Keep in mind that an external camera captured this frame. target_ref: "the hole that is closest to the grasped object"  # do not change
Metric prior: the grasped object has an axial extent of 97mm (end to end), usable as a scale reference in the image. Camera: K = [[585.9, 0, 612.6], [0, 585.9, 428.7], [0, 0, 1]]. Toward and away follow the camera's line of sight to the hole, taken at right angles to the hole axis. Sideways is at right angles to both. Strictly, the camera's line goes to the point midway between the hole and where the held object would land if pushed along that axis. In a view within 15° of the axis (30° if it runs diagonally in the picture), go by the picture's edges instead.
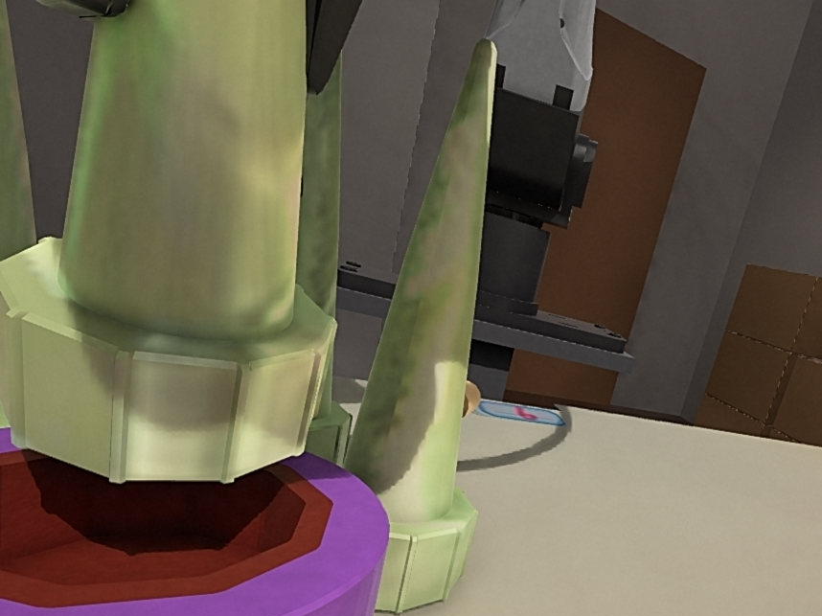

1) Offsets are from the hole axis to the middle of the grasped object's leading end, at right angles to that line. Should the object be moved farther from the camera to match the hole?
No
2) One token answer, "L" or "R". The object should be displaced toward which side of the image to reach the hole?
L
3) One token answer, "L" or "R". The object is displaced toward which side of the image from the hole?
R
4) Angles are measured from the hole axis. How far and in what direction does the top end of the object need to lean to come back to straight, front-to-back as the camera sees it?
14° away from the camera
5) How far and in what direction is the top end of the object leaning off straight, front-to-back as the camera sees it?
14° toward the camera
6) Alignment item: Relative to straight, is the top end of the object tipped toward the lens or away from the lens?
The top end is tipped 14° toward the lens.
